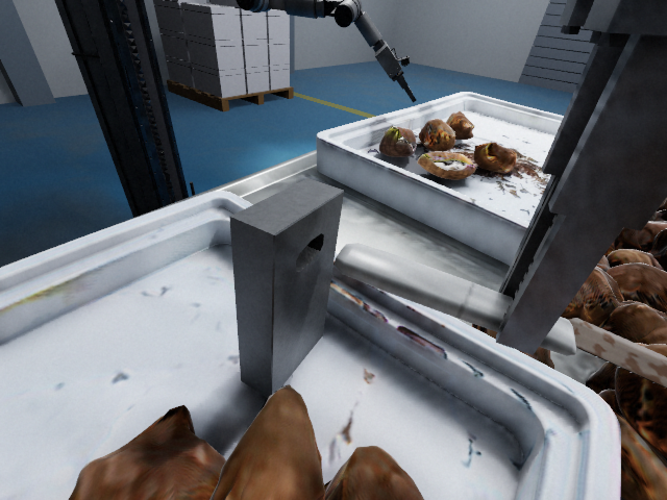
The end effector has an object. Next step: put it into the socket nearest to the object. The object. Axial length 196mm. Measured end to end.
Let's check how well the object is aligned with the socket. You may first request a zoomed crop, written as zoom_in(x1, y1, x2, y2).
zoom_in(230, 170, 530, 470)
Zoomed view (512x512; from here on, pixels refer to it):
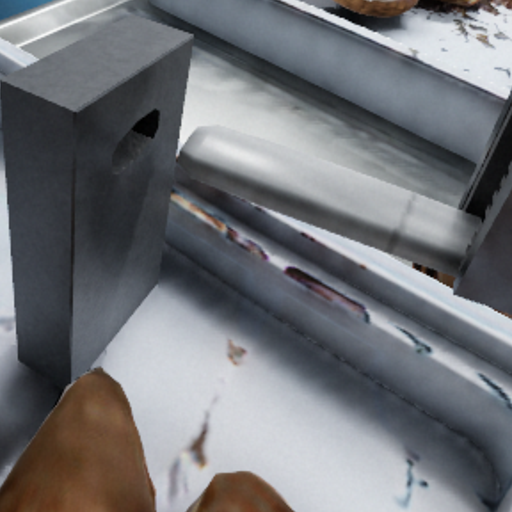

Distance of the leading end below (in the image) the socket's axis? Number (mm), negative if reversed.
-4.6

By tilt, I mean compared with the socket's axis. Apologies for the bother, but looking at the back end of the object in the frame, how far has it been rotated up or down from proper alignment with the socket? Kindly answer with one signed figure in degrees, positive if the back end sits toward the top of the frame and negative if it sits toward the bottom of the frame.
+2°

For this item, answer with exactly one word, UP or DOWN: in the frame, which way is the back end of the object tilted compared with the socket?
UP

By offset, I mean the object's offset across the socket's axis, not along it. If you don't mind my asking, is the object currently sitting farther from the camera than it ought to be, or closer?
farther

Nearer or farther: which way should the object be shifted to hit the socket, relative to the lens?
Nearer

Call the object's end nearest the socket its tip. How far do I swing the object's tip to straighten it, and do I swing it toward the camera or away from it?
3°, away from the camera

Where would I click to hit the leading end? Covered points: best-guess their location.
[185, 142]

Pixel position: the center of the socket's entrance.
[136, 141]

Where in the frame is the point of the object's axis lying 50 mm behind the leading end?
[369, 211]

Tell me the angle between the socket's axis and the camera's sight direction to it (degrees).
66 degrees

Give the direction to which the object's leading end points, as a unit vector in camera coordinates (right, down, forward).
[-0.90, -0.33, 0.29]

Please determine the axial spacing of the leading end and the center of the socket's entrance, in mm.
10.6 mm

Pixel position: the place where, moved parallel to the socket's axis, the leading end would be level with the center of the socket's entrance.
[151, 129]
